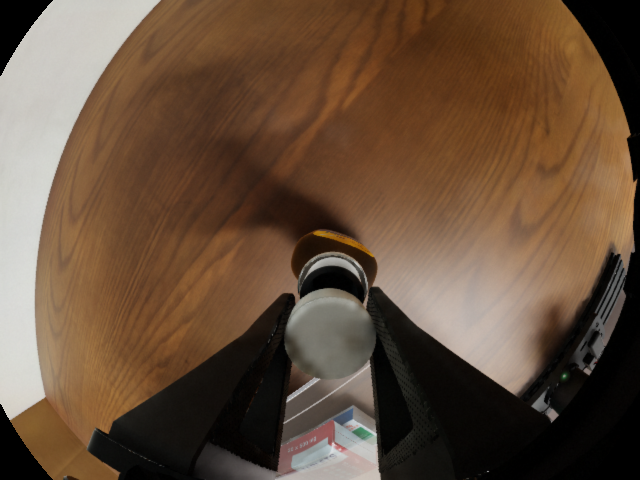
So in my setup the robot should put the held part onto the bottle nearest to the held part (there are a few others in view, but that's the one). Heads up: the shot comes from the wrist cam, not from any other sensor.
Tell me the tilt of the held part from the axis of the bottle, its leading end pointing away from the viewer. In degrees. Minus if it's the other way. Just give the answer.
+8

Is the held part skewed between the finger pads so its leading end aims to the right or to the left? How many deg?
1° left

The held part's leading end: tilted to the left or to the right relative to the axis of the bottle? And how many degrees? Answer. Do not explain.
3° left

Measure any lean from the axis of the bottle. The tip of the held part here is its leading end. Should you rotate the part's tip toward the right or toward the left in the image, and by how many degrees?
Toward the right, 3°

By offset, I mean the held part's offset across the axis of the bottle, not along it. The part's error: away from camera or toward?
Away from the camera.

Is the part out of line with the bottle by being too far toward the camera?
No
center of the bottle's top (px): (331, 297)
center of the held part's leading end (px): (329, 328)
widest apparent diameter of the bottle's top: 66 px
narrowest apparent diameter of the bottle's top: 61 px
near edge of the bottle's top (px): (334, 265)
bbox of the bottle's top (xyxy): [299, 265, 364, 326]
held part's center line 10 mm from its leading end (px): (330, 337)
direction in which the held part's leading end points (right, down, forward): [0.01, 0.04, 1.00]
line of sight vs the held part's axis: 18°
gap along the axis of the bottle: 5 mm
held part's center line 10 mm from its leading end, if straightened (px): (328, 341)
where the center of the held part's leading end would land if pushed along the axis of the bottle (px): (329, 322)
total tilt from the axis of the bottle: 9°
